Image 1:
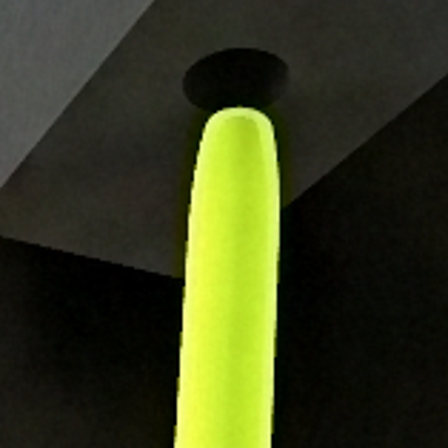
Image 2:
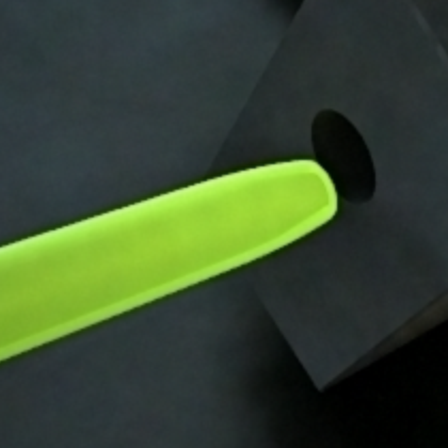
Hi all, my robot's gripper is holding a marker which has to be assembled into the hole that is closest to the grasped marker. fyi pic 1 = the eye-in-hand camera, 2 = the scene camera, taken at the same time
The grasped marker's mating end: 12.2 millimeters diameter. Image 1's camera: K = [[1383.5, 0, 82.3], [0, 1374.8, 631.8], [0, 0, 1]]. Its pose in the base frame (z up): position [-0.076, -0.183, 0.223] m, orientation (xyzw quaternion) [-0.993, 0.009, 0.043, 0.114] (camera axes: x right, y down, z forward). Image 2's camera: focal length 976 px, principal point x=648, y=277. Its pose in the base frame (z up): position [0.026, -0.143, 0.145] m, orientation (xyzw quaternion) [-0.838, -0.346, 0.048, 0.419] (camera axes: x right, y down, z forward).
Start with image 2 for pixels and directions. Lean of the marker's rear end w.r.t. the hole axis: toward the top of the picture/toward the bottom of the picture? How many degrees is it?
2° up
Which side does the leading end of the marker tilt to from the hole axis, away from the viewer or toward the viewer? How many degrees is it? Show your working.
If it were straight, the marker would be seen about 62° from end-on
It's seen about 66° from end-on
Its rear end leans 66 - 62 = 4° away from the viewer, so its leading end points toward the viewer
Answer: 4° toward
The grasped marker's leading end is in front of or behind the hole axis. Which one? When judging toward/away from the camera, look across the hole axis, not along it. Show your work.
Image 2: leading end at x=322, y=187, hole at x=342, y=157
Image 1: leading end at x=239, y=122, hole at x=236, y=82
Let g be the gap along the axis, d the offset away from image 2's camera, and s the offset downward in image 2
s ≈ 2.9 mm
In image 2 it looks 4.3 mm out along the axis: 0.87 g + 0.5 d - 0.01 s = 4.3
In image 1 it looks 0.2 mm across the axis (right is positive): -0.76 d + 0.65 s = 0.2
Solving: g = 3.7 mm, d = 2.2 mm
Answer: Behind
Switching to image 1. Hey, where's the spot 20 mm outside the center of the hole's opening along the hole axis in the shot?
x=241, y=216
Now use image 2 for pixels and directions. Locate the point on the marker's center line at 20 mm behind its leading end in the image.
x=188, y=236
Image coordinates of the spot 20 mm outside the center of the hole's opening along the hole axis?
x=216, y=207
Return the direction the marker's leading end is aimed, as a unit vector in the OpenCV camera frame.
[0.68, -0.38, 0.63]
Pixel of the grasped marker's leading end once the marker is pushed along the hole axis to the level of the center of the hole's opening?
x=344, y=179
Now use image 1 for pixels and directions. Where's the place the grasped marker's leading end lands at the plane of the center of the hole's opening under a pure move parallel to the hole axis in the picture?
x=238, y=98
